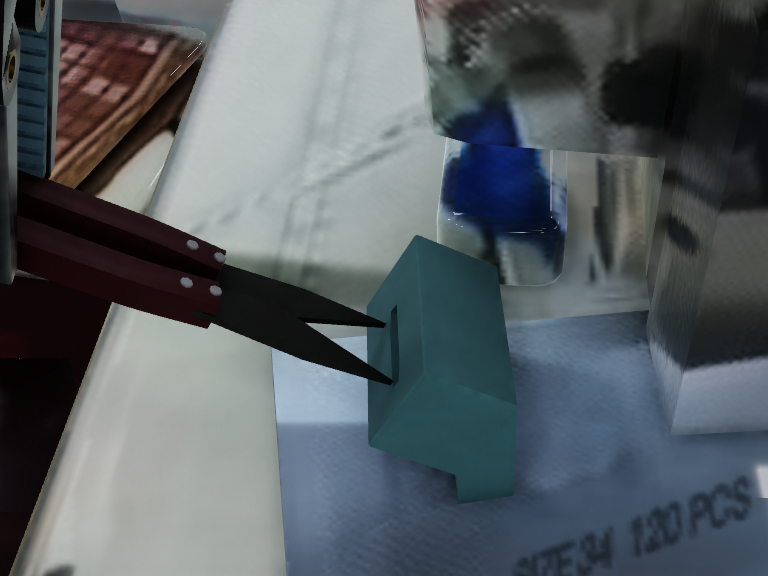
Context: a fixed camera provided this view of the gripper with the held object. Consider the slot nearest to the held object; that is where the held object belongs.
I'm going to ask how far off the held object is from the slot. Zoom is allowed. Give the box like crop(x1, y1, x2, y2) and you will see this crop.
crop(40, 90, 440, 490)
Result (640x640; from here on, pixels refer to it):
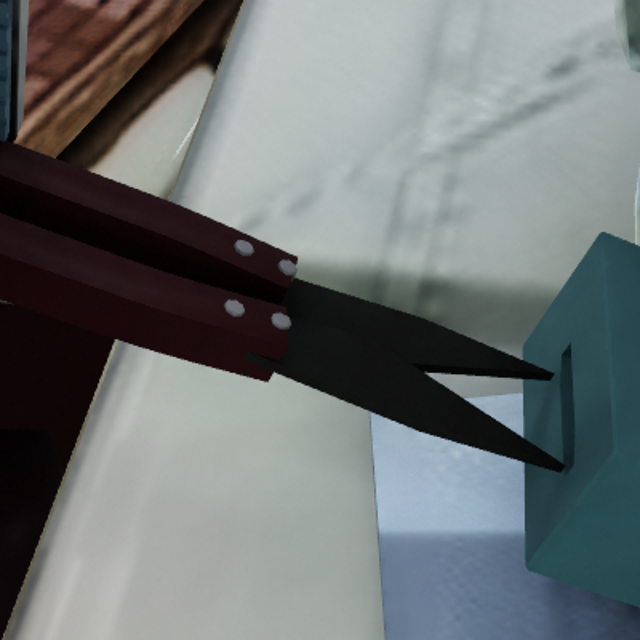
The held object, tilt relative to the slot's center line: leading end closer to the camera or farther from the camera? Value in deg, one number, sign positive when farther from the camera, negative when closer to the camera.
-0.5
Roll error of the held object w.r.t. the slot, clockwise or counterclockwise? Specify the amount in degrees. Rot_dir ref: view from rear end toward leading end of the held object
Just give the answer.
7.3 degrees counterclockwise
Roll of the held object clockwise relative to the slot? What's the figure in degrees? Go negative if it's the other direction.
-7.3
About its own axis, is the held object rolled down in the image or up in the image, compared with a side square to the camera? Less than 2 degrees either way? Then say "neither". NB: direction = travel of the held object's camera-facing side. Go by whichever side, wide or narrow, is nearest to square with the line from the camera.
Down
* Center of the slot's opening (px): x=567, y=408
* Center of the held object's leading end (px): x=557, y=421
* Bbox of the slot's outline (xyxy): [560, 344, 575, 475]
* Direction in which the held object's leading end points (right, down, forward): [0.89, 0.34, 0.31]
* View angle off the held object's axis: 70.7 degrees
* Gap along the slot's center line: 0.2 mm
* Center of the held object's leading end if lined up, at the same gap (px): x=566, y=407
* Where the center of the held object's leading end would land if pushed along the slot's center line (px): x=558, y=422
